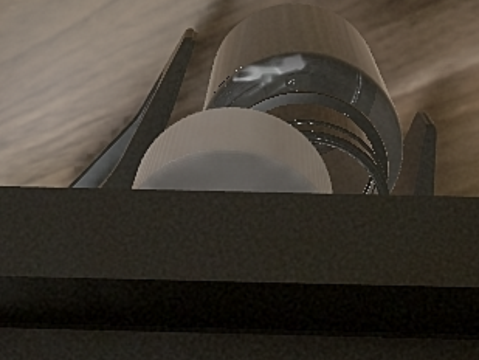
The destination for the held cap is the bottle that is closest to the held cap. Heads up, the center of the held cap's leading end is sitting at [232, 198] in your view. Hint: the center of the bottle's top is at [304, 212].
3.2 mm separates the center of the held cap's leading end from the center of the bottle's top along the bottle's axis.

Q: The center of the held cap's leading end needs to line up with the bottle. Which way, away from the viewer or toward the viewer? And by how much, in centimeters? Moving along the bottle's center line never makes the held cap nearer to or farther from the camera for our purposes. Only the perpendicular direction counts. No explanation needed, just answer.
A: away, 0.4 cm
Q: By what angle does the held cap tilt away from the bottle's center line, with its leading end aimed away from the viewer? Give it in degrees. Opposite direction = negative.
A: -0.7
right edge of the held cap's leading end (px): [332, 199]
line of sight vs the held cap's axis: 28.0°
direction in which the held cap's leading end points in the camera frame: [0.07, -0.34, 0.94]
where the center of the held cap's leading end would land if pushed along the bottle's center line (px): [233, 191]
